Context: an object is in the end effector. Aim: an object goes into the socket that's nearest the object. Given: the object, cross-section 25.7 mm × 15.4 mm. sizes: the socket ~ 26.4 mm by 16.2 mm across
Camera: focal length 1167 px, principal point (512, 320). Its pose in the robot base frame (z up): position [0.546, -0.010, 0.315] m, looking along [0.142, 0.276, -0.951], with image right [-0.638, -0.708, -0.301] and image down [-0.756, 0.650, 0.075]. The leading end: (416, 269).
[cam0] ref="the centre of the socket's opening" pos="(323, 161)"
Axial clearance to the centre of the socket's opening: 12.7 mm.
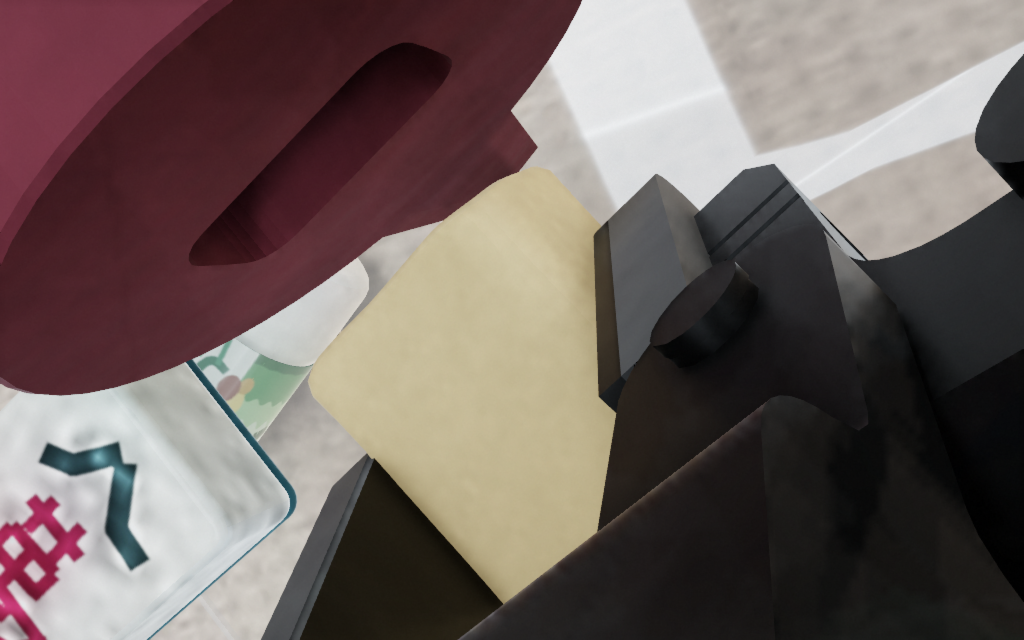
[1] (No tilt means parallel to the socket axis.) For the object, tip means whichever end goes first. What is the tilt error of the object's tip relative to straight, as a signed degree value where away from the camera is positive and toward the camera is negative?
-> -3.0°
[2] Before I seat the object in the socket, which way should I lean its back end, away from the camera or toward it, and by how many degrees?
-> Toward the camera, by 3.0 degrees.
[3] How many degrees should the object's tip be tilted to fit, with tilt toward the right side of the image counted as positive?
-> 2.3°
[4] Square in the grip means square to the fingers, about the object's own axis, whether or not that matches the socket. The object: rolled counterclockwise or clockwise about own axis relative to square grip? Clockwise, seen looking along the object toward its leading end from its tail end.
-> Counterclockwise
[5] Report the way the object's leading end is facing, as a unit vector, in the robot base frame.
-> [1.00, 0.02, 0.06]
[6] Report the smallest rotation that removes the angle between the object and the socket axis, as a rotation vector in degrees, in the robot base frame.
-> [0, 4, -1]
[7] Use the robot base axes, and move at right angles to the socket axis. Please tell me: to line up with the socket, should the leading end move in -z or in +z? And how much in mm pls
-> -z, 1.5 mm
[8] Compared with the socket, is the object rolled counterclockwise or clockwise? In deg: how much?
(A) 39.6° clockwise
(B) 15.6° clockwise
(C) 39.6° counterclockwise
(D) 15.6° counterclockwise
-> D
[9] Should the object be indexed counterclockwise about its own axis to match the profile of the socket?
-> No
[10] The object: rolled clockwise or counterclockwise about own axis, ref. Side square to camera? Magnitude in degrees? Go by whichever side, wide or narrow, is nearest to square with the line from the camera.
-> Counterclockwise, 33.1°
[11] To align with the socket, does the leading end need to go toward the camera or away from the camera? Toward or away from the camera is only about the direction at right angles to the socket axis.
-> Away
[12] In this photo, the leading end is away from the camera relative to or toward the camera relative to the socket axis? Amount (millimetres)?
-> Toward, 1.6 mm
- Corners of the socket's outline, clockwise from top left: (392, 33), (465, 63), (268, 262), (169, 267)
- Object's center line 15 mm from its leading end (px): (540, 405)
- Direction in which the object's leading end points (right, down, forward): [-0.67, -0.74, 0.09]
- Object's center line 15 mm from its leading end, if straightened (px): (534, 410)
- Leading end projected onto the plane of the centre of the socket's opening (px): (320, 154)
